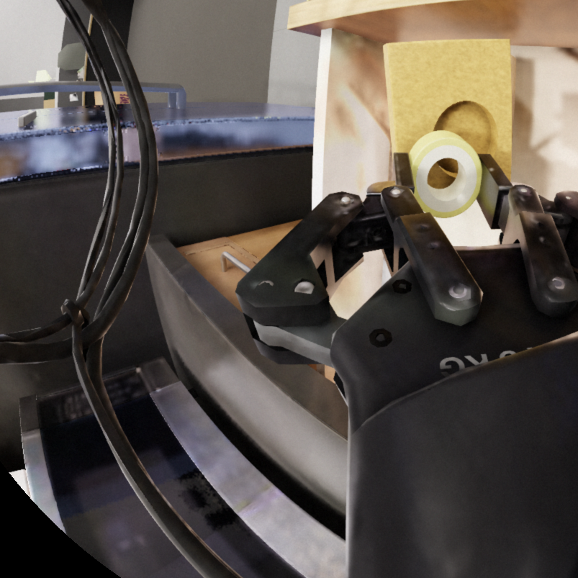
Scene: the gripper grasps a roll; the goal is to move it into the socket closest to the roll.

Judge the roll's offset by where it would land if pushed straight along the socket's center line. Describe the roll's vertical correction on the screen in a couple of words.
Move it up
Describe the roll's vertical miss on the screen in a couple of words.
Too far down
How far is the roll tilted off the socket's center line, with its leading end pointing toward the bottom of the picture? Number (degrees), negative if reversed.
-1
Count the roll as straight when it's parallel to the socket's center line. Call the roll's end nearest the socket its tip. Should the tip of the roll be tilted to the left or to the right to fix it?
The tip should be tilted to the left.
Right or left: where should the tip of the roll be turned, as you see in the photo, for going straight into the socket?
left
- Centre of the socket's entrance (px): (465, 140)
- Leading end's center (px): (440, 169)
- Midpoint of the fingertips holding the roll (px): (439, 172)
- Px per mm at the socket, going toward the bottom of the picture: 1.8
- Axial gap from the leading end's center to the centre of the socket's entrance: 11 mm
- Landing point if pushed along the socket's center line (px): (435, 163)
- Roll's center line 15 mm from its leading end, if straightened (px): (448, 179)
